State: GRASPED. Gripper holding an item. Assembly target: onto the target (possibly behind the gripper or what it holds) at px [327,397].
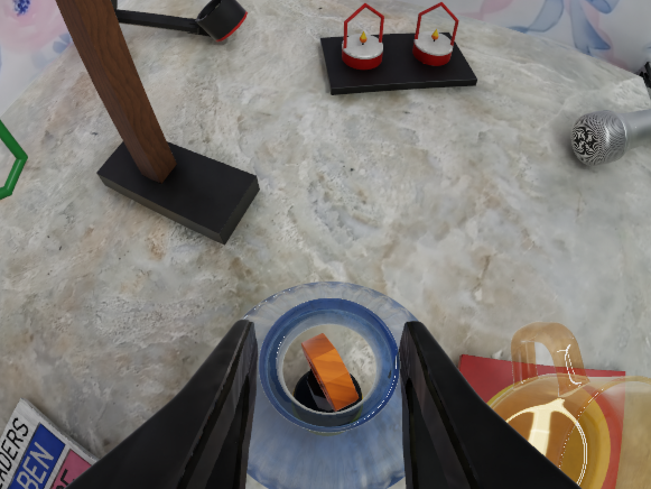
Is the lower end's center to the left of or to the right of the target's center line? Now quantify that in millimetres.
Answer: right, 0.3 mm
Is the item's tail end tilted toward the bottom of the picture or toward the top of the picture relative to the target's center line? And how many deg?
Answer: down, 1°
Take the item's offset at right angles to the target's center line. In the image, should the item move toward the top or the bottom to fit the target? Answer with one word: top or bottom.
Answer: bottom
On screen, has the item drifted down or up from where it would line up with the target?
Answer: Up
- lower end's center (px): [328, 390]
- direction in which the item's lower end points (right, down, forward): [0.02, 0.60, 0.80]
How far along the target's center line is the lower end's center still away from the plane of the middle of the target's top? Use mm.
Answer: Hard to tell when looking along the axis: about 3 to 22 mm. A look from the side would help.
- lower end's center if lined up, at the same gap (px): [327, 396]
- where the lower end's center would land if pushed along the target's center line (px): [328, 392]
